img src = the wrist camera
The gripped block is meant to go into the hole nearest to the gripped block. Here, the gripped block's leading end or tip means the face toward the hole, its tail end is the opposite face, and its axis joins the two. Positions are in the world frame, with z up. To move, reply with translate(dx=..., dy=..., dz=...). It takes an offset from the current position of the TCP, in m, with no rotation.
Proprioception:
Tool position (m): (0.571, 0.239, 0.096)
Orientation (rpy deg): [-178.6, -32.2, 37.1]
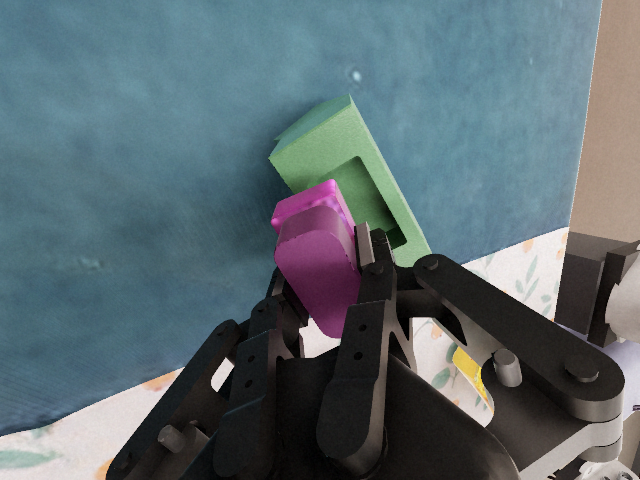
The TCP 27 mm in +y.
translate(dx=0.000, dy=0.027, dz=0.000)
